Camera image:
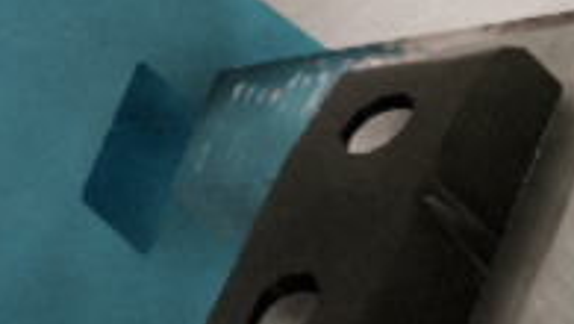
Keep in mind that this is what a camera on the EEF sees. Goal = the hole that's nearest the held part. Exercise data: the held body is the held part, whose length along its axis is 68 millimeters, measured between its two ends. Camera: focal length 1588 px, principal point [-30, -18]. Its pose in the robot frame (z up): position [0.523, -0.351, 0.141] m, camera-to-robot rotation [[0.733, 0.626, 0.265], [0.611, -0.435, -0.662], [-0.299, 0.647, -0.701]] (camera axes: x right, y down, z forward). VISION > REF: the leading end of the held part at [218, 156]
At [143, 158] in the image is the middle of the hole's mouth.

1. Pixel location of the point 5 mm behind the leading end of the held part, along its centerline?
[252, 153]
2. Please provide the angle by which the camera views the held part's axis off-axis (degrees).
39
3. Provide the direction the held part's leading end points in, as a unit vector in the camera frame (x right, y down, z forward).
[-0.50, 0.14, 0.86]
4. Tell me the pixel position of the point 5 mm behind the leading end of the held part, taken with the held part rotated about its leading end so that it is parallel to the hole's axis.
[249, 155]
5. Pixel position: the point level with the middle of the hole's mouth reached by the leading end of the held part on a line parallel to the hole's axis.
[188, 157]
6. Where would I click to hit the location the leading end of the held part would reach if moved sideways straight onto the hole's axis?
[172, 157]
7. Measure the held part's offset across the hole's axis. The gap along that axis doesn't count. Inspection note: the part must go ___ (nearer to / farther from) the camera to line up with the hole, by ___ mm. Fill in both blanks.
Nearer to, 5.1 mm
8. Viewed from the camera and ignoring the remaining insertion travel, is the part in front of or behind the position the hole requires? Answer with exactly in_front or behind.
behind
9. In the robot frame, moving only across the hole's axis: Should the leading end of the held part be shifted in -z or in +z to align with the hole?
+z
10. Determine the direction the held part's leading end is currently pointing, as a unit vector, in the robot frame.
[-0.05, -0.93, -0.36]
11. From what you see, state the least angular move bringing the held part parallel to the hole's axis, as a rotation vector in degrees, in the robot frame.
[4, -1, 2]
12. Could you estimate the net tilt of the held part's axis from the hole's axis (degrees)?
5
